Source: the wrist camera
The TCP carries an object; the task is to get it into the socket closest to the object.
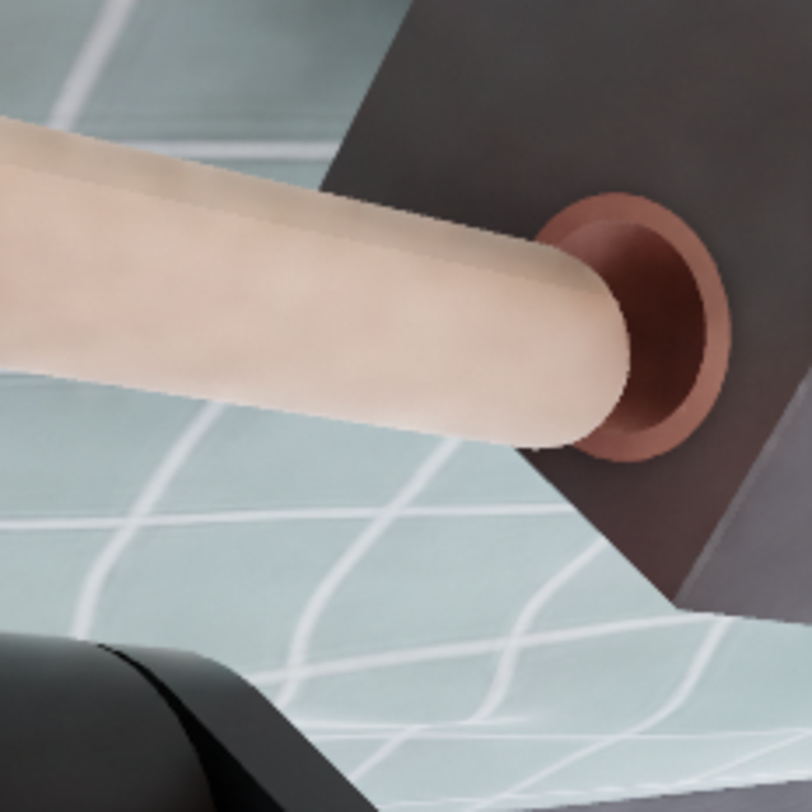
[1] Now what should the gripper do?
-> Swing the object's back end 11.7 deg to the far side, pivoting on its leading end. Shift the object 0.26 cm toward the top of the picture and 0.07 cm to the far side. Then guide it straight in.
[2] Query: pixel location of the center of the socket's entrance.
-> [614, 325]
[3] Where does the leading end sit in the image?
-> [550, 348]
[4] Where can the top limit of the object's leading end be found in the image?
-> [558, 256]
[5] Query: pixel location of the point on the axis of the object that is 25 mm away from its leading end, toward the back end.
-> [354, 310]
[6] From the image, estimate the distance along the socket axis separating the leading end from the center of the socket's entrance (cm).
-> 0.73
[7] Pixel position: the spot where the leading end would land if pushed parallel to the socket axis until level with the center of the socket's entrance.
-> [619, 360]
